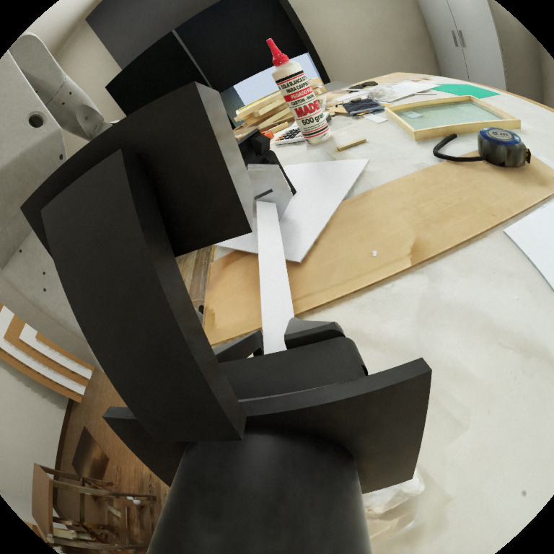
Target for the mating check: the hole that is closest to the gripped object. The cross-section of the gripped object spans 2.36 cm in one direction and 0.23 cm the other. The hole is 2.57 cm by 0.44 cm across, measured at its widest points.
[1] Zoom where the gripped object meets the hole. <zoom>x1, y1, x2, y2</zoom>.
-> <zoom>230, 170, 330, 270</zoom>
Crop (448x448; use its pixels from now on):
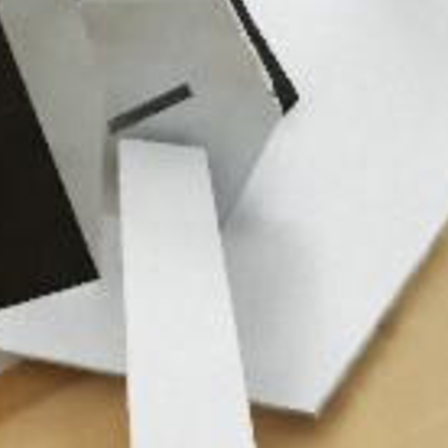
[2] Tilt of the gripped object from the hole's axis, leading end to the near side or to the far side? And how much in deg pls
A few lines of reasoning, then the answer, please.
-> If it were straight, the gripped object would be seen about 28° from end-on
It's seen about 29° from end-on
Its rear end leans 29 - 28 = 1° to the far side, so its leading end points to the near side
=> 1 degree to the near side
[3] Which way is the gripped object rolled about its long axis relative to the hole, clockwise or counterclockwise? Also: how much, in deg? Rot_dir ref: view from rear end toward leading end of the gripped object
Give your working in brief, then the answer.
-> Across its leading end, its midline runs from [118, 142] to [203, 152]
Matched to the hole, that would run from [122, 165] to [200, 129]
So it's rolled about 36° clockwise
=> 36 degrees clockwise
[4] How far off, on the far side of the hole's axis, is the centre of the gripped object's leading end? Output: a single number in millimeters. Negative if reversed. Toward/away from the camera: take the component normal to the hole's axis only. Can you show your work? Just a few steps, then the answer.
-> Leading end at [161, 147], hole at [147, 109]
Gap along the axis ≈ 3.2 mm
Pushed straight in, it lands at [160, 141]
Its miss has a component of 33.4 px to the far side
Scale that way ≈ 3.23 px/mm
Offset = 33.4 / 3.23 = 10.3 mm
=> 10.3
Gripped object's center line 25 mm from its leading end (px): [166, 193]
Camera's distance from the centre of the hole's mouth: 30.0 cm
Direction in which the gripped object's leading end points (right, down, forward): [-0.09, -0.72, 0.69]
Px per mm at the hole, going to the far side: 3.3
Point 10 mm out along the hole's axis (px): [149, 126]
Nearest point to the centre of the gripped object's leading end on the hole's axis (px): [147, 114]
